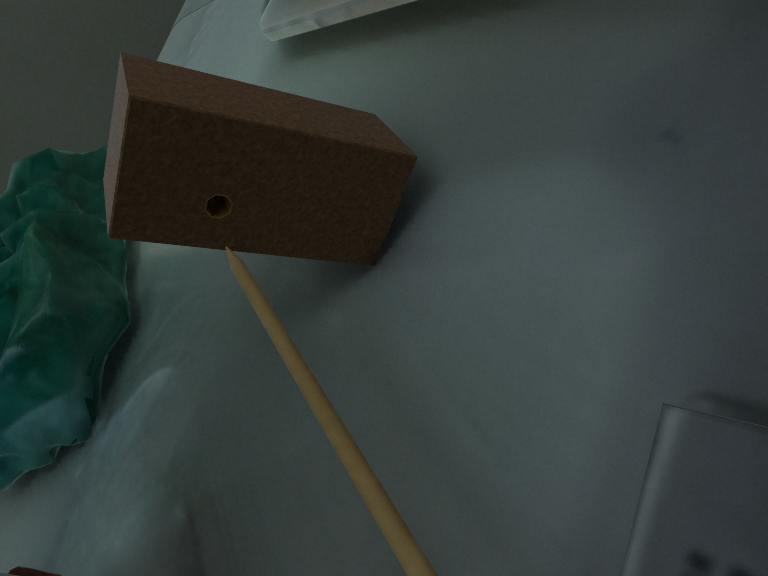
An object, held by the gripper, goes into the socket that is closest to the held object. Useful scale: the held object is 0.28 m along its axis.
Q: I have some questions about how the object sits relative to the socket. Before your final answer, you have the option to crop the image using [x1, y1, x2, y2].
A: [140, 150, 310, 320]
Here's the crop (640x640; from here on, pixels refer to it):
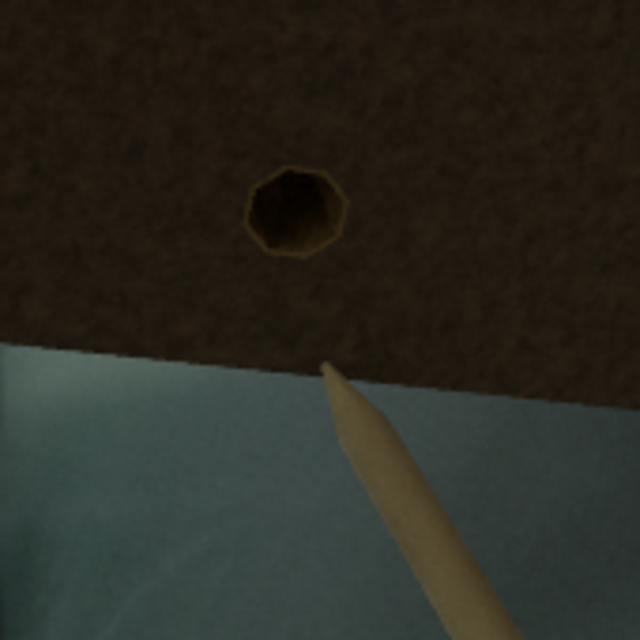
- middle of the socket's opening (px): (296, 212)
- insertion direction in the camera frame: [-0.37, -0.56, 0.74]
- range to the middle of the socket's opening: 22.2 cm
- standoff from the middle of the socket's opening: 31 mm
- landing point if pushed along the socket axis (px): (263, 192)

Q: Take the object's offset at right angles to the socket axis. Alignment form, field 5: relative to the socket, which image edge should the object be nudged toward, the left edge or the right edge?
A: Right edge

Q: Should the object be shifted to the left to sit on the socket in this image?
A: No

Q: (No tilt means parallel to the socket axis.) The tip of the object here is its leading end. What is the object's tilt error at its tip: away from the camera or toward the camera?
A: The tip is off by 2° away from the camera.

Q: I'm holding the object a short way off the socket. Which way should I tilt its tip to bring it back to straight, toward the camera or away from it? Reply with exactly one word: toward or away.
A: toward

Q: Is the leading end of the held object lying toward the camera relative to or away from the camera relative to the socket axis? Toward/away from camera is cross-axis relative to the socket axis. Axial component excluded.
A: toward

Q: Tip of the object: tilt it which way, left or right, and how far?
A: 6° to the right

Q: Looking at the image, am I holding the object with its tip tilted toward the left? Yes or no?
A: Yes
